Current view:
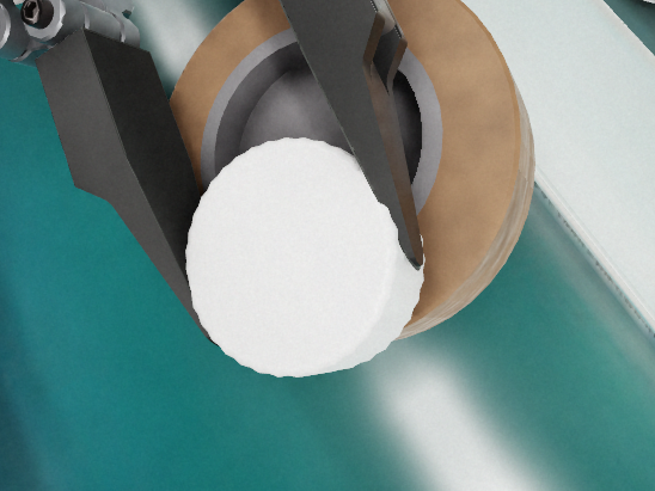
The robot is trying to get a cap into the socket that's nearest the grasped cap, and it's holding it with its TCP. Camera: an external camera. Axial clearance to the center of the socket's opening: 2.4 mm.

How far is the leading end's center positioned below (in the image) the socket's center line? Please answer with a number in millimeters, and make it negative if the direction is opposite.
19.0

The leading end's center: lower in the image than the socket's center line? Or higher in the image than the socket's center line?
lower

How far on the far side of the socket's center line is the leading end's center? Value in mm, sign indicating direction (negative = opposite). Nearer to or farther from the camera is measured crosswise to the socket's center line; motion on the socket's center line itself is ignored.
-11.2
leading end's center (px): (319, 259)
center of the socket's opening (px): (309, 142)
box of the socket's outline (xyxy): [214, 35, 421, 257]
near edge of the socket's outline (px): (415, 176)
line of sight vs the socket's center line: 29 degrees
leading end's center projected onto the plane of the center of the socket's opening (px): (325, 260)
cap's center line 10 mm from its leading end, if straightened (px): (294, 254)
